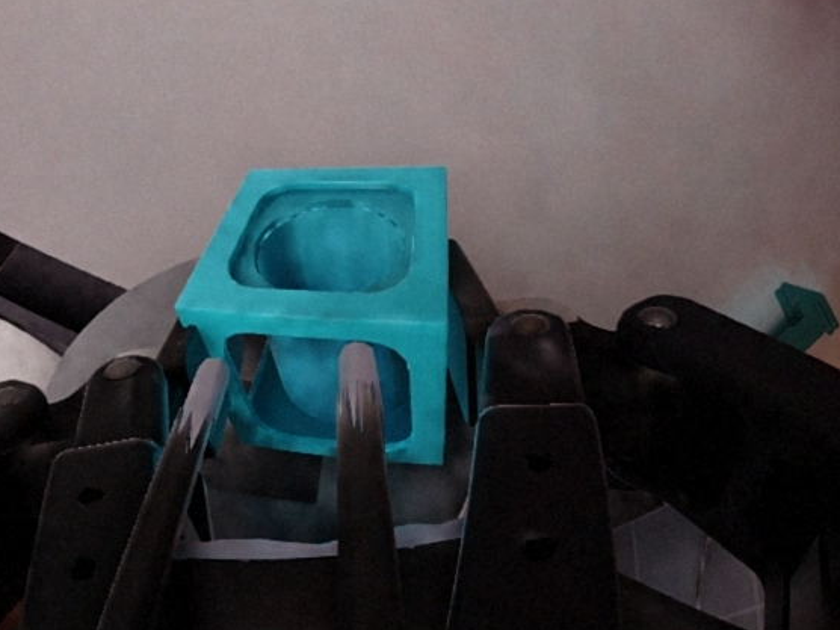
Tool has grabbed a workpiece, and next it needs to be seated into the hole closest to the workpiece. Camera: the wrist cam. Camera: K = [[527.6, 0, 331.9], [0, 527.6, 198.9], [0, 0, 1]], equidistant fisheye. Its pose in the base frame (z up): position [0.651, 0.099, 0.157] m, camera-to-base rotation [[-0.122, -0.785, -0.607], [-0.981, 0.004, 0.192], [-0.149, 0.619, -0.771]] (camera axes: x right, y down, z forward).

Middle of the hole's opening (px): (236, 403)
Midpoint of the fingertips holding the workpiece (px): (332, 296)
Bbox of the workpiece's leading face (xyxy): [239, 306, 448, 465]
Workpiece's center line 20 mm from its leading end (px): (342, 320)
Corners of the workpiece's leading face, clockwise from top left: (285, 306), (448, 309), (443, 465), (239, 449)
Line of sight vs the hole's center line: 34 degrees
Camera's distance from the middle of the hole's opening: 13.4 cm
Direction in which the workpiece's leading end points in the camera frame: [0.14, 0.83, 0.54]
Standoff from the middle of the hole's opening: 2.8 mm
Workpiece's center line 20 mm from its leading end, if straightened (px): (344, 326)
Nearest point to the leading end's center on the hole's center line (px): (233, 397)
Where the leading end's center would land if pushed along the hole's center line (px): (354, 382)
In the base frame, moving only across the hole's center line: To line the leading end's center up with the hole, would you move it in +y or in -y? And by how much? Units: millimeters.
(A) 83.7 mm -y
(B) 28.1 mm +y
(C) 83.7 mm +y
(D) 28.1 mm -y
B
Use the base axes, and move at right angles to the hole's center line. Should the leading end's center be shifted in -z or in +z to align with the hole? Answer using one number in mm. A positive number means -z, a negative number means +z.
-8.8
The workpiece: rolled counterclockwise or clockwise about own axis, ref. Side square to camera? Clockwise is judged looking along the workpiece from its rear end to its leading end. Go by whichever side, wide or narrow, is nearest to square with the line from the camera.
Clockwise
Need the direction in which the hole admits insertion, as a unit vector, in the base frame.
[-1.00, 0.00, 0.00]
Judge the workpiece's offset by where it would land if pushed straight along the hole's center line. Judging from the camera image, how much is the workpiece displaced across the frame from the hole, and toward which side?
29.0 mm toward the right
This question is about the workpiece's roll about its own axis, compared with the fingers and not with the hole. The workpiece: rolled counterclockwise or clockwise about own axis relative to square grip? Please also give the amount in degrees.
12 degrees clockwise
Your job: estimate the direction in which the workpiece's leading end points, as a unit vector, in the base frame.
[-1.00, -0.03, 0.07]
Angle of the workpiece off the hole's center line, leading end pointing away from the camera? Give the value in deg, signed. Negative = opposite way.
-4
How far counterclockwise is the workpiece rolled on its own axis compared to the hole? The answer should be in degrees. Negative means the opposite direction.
-3
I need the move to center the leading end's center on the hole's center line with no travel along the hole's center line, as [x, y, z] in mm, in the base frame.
[0.0, 28.1, 8.8]
